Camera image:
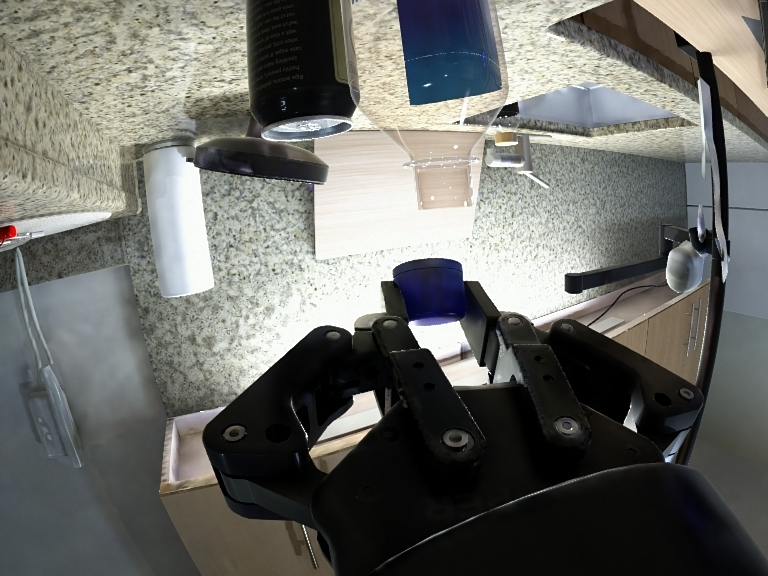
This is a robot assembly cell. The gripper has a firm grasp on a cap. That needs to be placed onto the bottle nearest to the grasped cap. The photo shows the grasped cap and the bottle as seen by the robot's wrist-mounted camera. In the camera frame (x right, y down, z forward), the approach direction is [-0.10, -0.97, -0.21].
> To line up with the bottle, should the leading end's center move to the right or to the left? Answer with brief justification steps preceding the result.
Leading end at (427, 268), bottle at (445, 207)
Gap along the axis ≈ 25.6 mm
Pushed straight on, it lands at (422, 209)
Its miss has a component of 23.5 px to the left
Scale that way ≈ 2.35 px/mm
Offset = 23.5 / 2.35 = 10.0 mm
Answer: Right

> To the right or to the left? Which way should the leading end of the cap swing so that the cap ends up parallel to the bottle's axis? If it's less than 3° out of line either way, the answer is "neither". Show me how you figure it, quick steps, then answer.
Leading end at (427, 268)
20 mm back along its center line: (430, 314)
If it were straight, that would be at (430, 313)
The difference has a component of 0.7 px to the right
At about 2.3 px/mm, that's 0.7 / 2.3 = 0.3 mm
Its tail end leans asin(0.3 / 20) = 1° that way, so its leading end points to the left
Answer: neither

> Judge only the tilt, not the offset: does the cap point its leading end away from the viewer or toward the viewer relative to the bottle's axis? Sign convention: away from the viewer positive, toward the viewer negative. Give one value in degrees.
27
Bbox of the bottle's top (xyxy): [416, 205, 475, 210]
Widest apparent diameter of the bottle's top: 59 px
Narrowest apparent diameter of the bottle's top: 1 px
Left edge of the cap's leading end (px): (392, 271)
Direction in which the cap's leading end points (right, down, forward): [-0.05, -0.97, 0.25]
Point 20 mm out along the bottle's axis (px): (449, 254)
